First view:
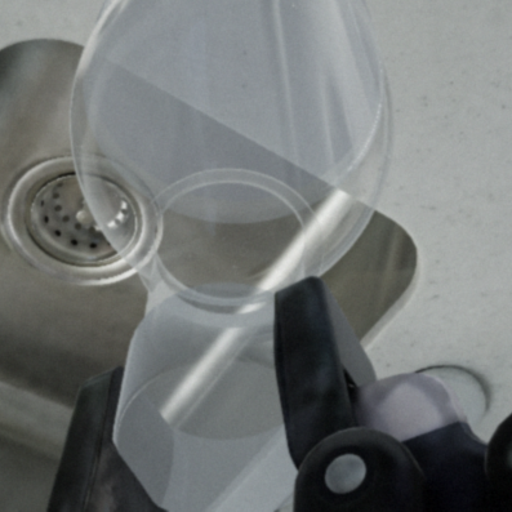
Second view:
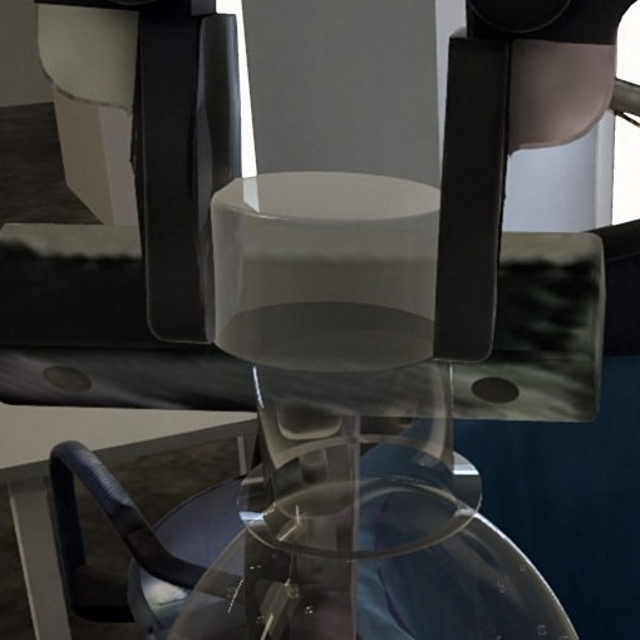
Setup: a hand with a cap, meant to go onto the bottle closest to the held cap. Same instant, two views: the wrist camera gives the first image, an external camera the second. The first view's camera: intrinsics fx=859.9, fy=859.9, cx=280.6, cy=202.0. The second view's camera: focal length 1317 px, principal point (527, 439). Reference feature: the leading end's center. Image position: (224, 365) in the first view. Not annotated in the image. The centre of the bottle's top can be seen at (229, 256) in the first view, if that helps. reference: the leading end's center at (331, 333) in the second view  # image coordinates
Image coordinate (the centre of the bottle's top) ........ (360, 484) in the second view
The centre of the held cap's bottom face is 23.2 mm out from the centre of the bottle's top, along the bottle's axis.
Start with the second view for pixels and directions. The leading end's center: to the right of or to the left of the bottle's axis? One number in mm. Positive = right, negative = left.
-2.4
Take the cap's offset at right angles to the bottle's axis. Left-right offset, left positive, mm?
2.4 mm
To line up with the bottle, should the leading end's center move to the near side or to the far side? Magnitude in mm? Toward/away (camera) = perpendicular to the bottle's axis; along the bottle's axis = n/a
2.9 mm to the far side
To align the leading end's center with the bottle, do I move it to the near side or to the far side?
far side
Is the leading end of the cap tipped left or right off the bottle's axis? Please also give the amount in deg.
4° left
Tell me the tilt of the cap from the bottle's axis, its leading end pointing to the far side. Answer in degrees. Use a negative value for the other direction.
-4
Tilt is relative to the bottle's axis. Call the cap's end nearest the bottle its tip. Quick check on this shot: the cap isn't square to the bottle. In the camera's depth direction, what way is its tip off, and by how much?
Toward the camera, 4°
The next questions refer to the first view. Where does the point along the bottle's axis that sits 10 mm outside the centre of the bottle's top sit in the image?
(228, 292)
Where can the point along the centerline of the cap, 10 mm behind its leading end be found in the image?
(223, 407)
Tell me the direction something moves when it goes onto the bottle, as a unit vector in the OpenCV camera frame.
[-0.03, -0.53, 0.85]
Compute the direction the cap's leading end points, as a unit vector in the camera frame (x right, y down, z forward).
[-0.04, -0.44, 0.90]
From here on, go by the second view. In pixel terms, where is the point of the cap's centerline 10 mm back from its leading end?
(332, 256)
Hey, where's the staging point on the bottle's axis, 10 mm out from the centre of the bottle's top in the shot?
(356, 418)
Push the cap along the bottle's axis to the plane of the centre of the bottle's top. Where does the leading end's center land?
(342, 495)
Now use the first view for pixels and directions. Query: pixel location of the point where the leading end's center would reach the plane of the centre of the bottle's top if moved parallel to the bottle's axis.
(228, 274)
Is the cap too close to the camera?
No.
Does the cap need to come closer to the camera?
Yes.
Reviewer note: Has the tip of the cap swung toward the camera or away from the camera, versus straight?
The tip has swung 6° away from the camera.
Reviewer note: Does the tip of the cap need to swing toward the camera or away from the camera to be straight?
The tip needs to swing 6° toward the camera.
